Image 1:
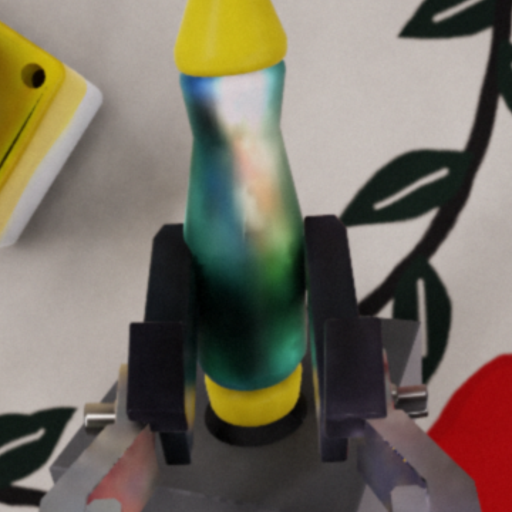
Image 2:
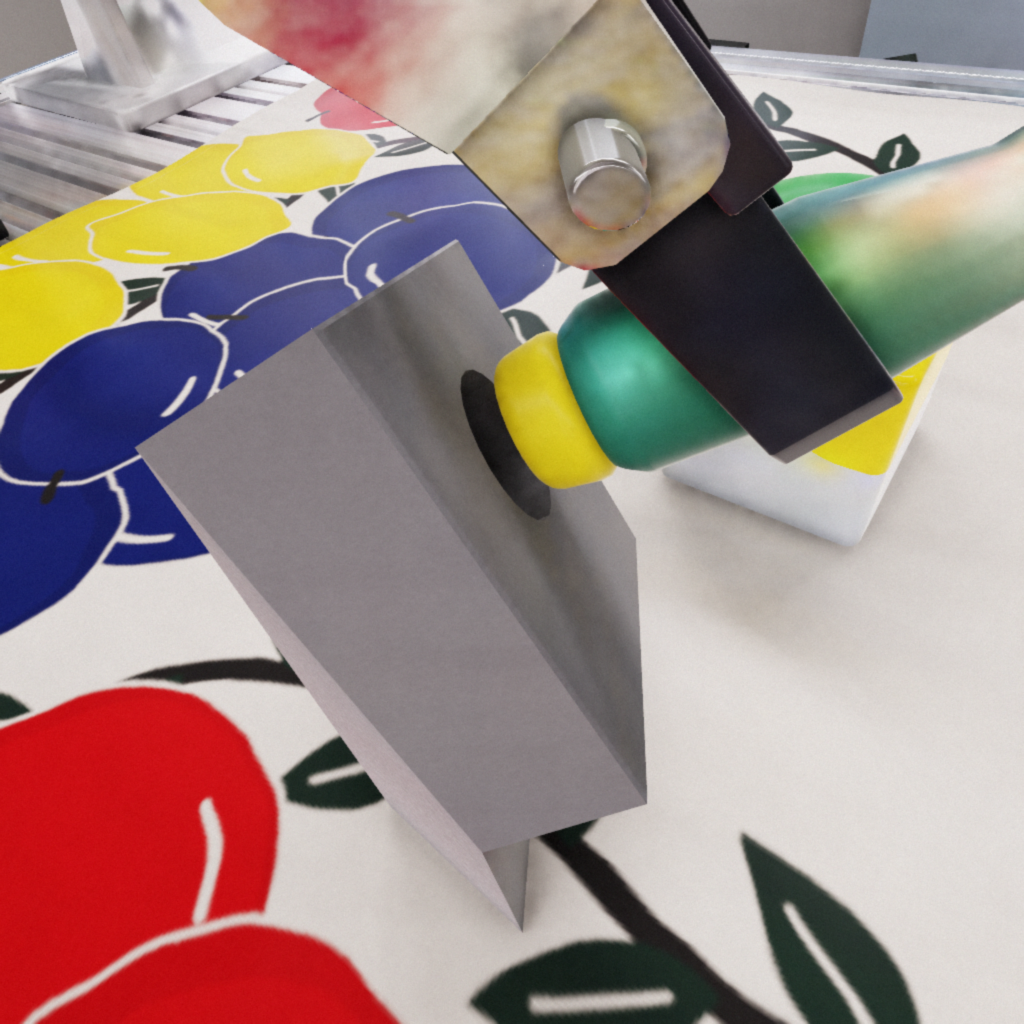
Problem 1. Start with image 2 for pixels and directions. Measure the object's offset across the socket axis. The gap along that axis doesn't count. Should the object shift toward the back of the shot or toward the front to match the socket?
Toward the back
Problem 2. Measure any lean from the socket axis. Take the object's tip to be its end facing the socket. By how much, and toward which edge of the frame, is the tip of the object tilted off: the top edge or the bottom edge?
3° toward the top edge
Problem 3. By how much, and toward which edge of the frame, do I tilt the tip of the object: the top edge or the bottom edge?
3° toward the bottom edge
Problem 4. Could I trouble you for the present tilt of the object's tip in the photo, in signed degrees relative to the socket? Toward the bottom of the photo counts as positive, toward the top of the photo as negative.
-3°
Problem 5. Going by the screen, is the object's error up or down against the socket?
The error is up on the screen.
